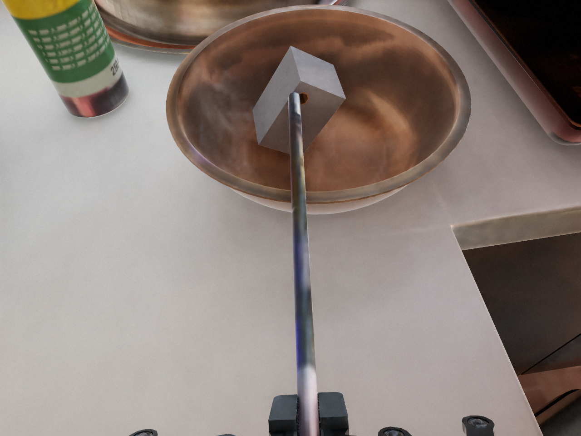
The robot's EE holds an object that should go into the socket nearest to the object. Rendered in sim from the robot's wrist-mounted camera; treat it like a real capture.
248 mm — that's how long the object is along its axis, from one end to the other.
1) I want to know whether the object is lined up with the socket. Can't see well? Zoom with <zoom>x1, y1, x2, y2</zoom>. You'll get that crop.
<zoom>240, 60, 340, 160</zoom>
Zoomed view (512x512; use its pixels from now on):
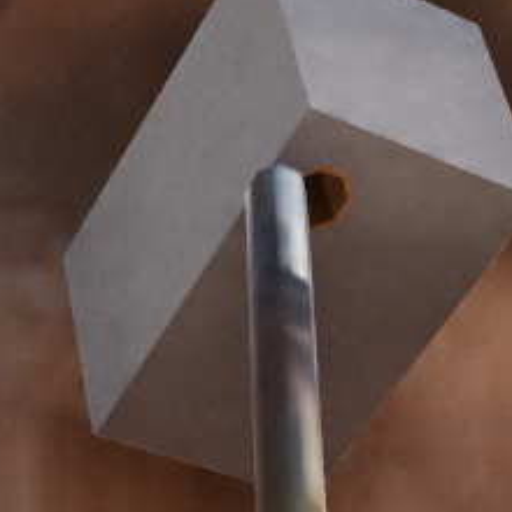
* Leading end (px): (275, 191)
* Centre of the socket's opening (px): (314, 200)
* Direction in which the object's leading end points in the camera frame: [-0.01, -0.67, 0.74]
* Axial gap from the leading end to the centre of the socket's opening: 1.5 mm
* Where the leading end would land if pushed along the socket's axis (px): (274, 183)

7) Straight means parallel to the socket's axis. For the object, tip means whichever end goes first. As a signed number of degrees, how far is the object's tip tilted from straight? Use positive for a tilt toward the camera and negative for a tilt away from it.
-14.1°

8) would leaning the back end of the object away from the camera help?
yes

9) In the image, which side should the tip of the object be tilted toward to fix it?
Left

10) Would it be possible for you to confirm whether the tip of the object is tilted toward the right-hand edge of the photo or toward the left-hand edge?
It is tilted toward the right-hand edge.

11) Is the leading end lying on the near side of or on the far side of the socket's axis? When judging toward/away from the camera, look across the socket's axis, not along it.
Near side
